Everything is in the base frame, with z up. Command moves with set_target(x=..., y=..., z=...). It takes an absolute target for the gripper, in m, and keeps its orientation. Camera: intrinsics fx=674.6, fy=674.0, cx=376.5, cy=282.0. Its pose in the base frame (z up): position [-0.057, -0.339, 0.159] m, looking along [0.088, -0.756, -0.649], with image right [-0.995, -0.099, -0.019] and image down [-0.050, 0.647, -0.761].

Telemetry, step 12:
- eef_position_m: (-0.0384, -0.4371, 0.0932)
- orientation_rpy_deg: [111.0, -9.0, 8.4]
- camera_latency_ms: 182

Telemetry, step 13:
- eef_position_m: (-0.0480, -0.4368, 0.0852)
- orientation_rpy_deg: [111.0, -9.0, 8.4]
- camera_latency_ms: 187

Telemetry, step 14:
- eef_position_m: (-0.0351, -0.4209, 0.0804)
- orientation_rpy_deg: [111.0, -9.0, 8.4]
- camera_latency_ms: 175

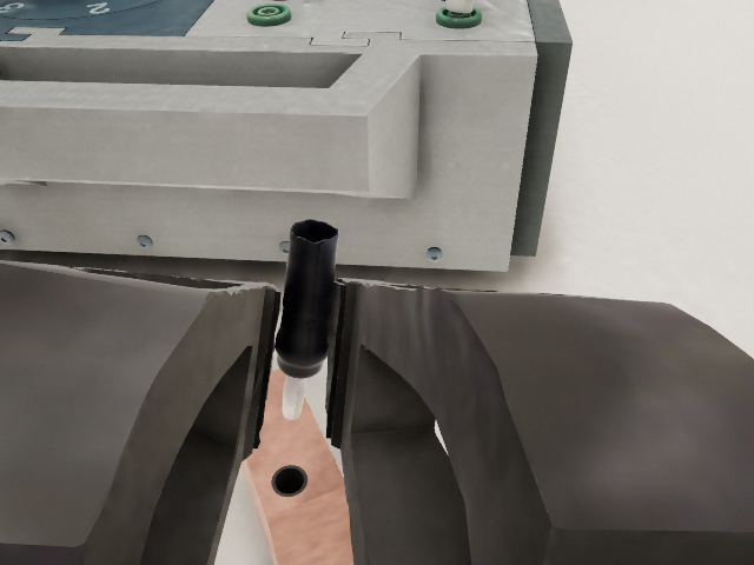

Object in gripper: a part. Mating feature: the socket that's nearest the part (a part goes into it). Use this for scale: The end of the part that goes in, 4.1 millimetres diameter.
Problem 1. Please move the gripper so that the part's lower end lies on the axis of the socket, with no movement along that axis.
set_target(x=-0.0326, y=-0.4203, z=0.0804)
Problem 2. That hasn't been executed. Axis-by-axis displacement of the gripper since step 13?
(0.0129, 0.0159, -0.0048)
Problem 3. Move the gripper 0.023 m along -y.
set_target(x=-0.0351, y=-0.4439, z=0.0804)
